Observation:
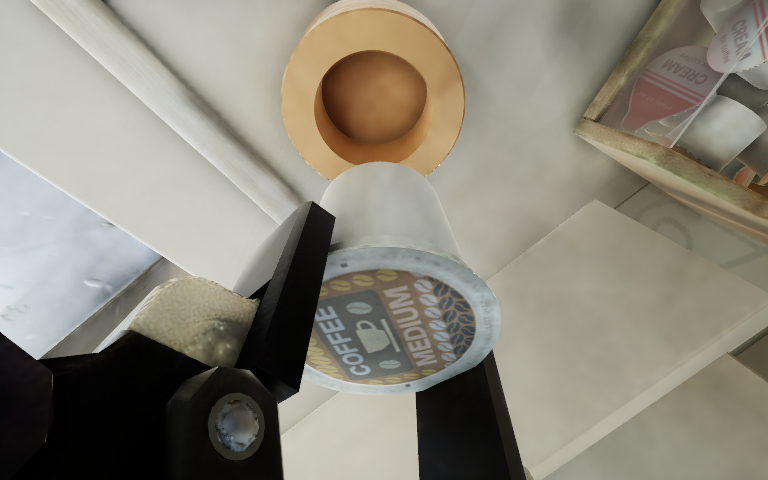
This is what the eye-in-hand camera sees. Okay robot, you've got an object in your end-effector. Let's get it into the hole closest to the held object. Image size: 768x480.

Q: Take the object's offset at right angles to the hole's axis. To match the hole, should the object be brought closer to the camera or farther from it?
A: Closer

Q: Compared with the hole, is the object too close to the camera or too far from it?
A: Too far

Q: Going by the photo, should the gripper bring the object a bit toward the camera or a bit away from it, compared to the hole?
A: A bit toward the camera, 17.8 mm.

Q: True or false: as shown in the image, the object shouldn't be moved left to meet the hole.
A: False

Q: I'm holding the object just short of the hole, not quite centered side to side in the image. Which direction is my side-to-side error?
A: Rightward.

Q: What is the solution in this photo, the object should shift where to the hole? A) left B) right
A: A
